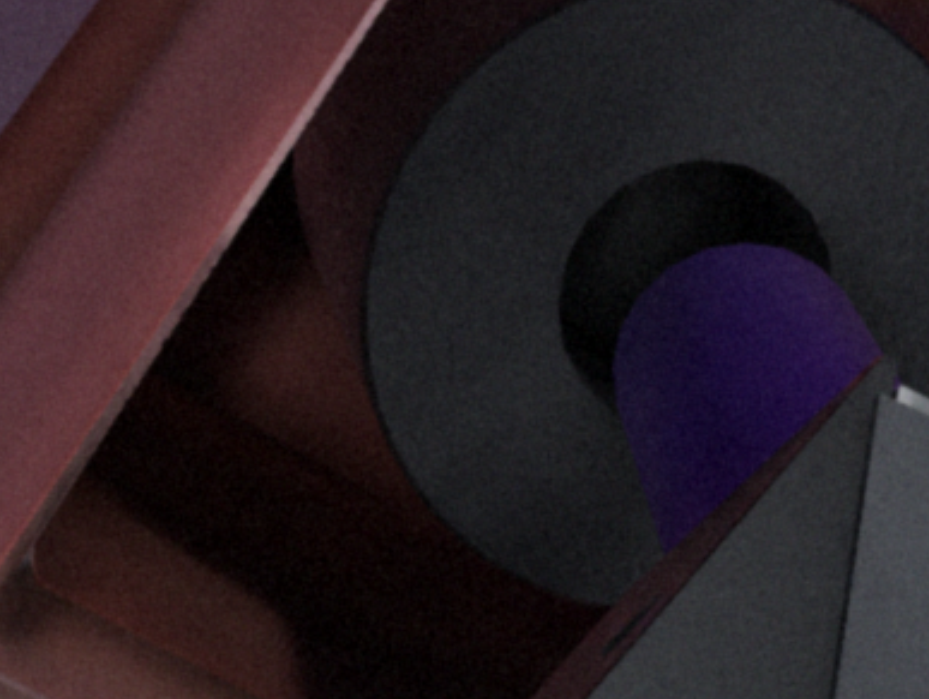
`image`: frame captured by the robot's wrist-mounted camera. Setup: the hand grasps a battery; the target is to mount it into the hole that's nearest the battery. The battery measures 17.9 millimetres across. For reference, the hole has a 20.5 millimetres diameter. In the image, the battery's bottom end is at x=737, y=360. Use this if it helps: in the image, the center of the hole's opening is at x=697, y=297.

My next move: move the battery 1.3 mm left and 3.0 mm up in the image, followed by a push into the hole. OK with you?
Not yet. Swing the battery's rear end 5.7° right and 2.5° up in the image, pivoting on its leading end. Then make that move, and push it straight in.
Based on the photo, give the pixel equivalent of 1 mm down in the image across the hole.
13.2
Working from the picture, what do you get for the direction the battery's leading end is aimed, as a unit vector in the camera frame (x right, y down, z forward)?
[-0.22, -0.20, 0.96]
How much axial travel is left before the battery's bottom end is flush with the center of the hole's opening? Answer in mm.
6.3 mm
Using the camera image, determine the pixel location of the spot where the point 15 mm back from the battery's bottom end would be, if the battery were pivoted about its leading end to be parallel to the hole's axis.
x=795, y=426
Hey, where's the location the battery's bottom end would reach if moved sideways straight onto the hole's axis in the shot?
x=719, y=321
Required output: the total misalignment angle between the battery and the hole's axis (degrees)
6.3°
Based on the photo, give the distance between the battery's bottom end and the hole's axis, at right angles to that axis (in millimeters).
3.2 mm
